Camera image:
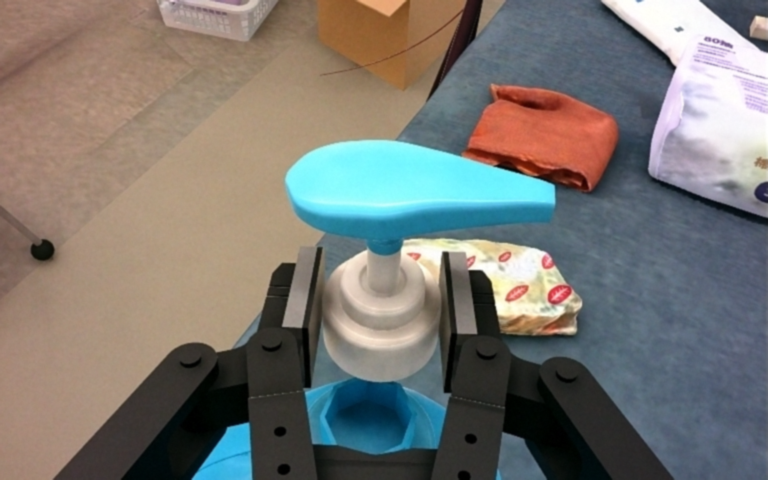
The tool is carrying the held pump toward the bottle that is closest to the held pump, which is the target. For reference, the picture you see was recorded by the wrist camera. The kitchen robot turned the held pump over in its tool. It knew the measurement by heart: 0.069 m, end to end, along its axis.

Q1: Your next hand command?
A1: Move the held pump 2.3 mm left and 20.3 mm closer to the camera. Then guide it straight on.
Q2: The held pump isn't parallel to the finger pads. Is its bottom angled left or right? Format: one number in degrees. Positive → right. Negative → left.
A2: 0
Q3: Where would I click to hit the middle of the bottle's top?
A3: [368, 415]
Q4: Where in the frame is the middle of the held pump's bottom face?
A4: [380, 331]
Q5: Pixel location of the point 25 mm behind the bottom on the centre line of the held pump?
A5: [382, 282]
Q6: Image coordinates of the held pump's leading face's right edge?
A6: [437, 333]
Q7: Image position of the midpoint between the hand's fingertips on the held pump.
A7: [381, 285]
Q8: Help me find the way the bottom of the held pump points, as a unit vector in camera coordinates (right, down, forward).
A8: [-0.03, 0.65, 0.76]
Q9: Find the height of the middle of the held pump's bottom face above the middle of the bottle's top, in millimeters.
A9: 16.6
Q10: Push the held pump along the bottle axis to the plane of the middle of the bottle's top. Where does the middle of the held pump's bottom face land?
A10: [379, 358]
